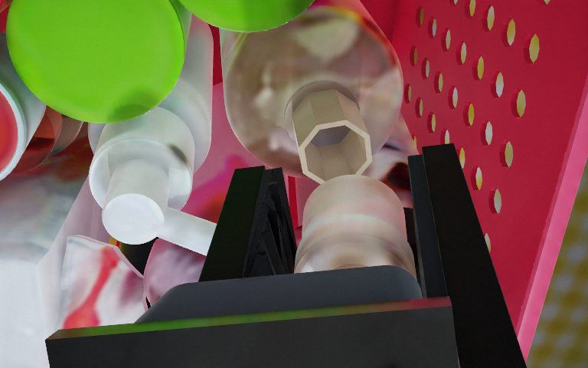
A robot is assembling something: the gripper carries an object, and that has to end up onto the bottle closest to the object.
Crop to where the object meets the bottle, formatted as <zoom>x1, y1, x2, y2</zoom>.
<zoom>260, 80, 460, 280</zoom>
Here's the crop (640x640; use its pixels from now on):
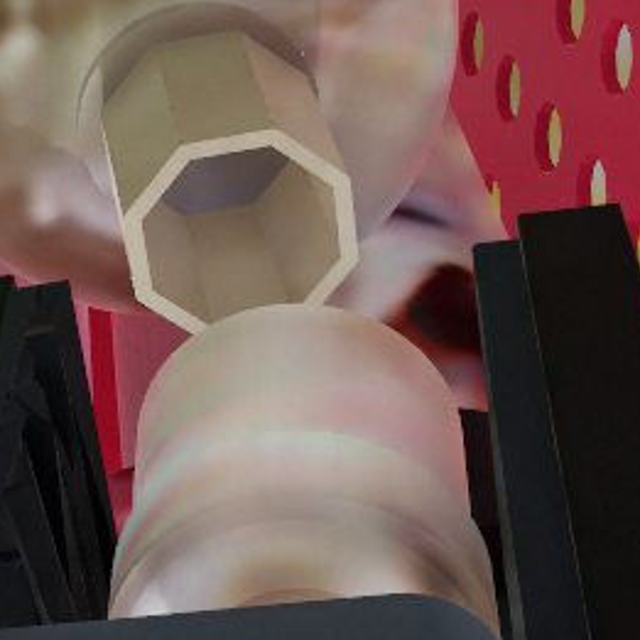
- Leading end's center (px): (299, 445)
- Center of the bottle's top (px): (242, 240)
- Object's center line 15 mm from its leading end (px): (294, 566)
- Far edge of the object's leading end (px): (338, 575)
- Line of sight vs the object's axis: 33 deg
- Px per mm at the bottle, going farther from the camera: 10.8
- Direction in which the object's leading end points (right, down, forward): [0.10, -0.49, 0.86]
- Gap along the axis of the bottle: 25.6 mm
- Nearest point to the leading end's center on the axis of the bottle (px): (294, 402)
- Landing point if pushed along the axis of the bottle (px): (247, 280)
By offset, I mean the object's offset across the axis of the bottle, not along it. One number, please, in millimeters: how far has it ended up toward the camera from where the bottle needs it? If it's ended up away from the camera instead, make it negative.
-3.7 mm
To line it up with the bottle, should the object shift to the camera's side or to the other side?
the camera's side
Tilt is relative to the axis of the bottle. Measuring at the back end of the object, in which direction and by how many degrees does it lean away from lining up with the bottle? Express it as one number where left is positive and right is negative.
+10°
